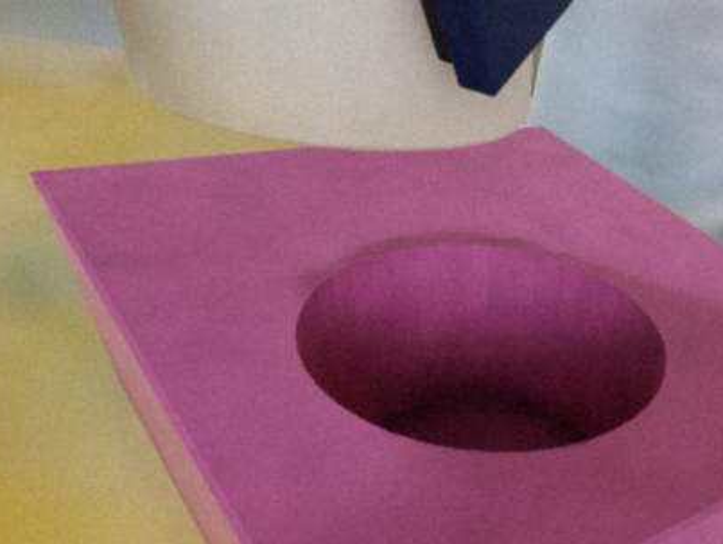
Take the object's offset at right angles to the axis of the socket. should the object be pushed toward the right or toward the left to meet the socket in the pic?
toward the right
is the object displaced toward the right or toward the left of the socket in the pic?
toward the left
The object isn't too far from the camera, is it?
Yes, it is.
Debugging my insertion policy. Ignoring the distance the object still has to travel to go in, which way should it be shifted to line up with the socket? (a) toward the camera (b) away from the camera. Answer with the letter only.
a
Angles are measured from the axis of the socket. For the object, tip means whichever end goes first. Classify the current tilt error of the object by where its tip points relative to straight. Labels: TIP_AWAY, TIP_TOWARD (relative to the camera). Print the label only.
TIP_TOWARD
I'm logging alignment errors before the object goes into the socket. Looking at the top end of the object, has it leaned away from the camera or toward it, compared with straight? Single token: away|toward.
away
